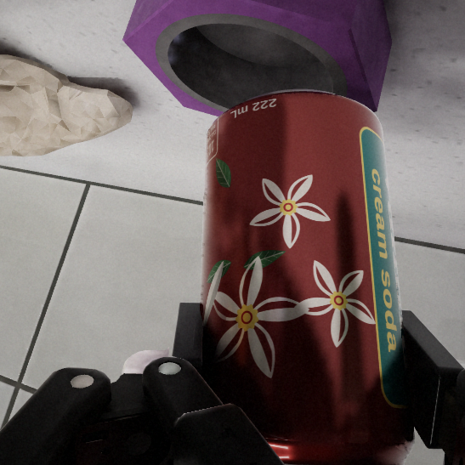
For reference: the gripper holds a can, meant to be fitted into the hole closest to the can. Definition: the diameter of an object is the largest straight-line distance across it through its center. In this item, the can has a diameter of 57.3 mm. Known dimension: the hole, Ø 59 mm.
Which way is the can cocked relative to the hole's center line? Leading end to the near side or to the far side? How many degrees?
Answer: 7.2° to the far side
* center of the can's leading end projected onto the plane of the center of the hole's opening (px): (301, 85)
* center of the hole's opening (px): (248, 77)
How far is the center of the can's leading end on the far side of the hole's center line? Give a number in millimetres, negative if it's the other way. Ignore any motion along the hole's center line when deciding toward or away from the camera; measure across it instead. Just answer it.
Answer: -3.0
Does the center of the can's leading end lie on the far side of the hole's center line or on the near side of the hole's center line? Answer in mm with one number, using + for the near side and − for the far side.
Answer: +3.0
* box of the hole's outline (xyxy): [167, 23, 333, 117]
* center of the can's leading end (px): (291, 127)
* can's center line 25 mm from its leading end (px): (293, 196)
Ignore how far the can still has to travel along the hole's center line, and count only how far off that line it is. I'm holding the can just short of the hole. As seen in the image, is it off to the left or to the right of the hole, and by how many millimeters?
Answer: To the right, 18.7 mm
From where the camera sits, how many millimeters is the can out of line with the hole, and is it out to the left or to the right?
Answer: 18.7 mm, to the right
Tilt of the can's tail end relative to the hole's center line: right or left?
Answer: right
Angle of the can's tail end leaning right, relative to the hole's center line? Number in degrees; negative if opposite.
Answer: +13.8
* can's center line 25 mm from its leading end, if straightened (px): (273, 196)
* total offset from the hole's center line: 18.9 mm
